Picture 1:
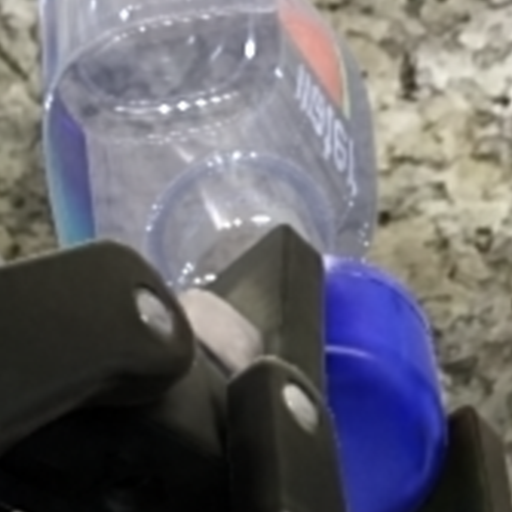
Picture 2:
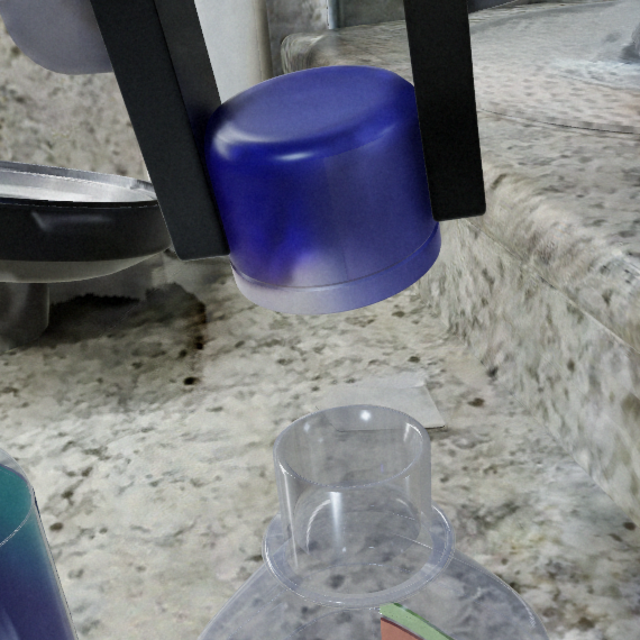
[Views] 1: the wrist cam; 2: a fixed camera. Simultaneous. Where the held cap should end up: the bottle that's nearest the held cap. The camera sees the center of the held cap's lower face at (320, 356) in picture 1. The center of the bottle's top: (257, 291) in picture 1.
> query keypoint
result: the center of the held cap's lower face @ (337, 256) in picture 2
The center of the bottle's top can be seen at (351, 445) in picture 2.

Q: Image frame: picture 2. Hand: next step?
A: Swing the held cap's tail end 6° to the right and 8° further from the camera, pivoting on its leading end. Shift the held cap 5.8 mm nearer to the camera. Then slide it straight on.
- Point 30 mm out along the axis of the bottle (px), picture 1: (291, 388)
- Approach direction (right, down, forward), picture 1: [-0.21, -0.32, 0.92]
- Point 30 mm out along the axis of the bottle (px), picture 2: (338, 269)
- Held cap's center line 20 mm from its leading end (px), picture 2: (310, 125)
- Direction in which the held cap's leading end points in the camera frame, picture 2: [0.18, 0.74, 0.64]
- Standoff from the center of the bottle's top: 29.7 mm
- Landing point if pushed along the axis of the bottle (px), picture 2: (349, 425)
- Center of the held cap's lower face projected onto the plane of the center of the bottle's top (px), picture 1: (282, 265)
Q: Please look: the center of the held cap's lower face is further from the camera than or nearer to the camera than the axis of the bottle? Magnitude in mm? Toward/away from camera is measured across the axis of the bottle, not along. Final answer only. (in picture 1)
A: Nearer, 2.8 mm
